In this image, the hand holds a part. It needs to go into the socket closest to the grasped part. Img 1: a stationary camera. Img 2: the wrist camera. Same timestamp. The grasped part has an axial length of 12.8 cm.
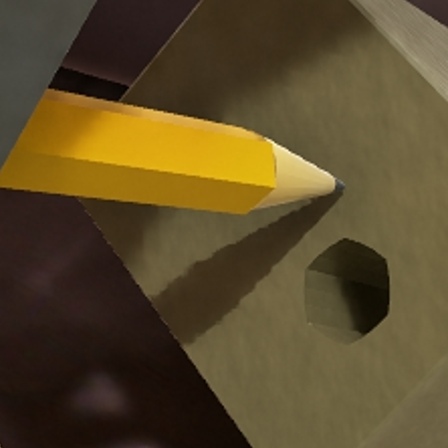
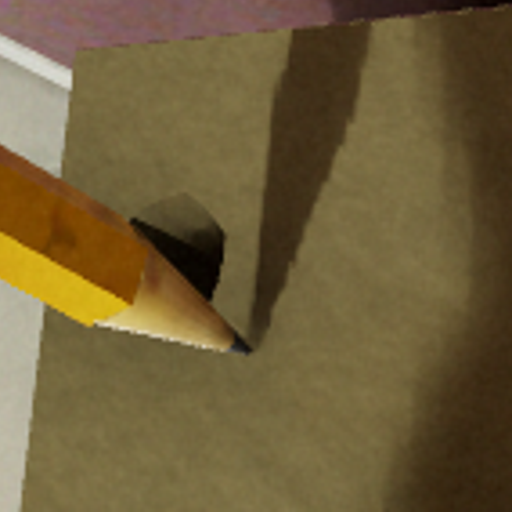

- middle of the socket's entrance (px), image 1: (346, 291)
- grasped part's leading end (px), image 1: (343, 186)
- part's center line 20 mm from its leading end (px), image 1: (222, 167)
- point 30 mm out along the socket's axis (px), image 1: (156, 245)
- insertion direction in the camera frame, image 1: [0.52, 0.19, 0.83]
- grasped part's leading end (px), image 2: (248, 350)
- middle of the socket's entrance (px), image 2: (169, 259)
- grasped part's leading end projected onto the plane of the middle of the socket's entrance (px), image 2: (250, 351)
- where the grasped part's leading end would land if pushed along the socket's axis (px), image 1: (344, 187)
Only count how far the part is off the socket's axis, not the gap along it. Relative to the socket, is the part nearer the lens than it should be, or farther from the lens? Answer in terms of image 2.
Nearer
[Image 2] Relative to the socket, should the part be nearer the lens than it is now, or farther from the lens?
Farther
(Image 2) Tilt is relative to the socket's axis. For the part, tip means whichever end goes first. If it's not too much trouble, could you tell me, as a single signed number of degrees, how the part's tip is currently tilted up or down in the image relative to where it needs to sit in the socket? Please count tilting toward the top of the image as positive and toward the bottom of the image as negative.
-4°
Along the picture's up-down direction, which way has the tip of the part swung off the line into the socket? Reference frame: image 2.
Downward
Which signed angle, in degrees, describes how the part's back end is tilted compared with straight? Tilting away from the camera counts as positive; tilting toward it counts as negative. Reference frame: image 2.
+5°
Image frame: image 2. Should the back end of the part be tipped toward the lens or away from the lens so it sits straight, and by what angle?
Toward the lens, 5°
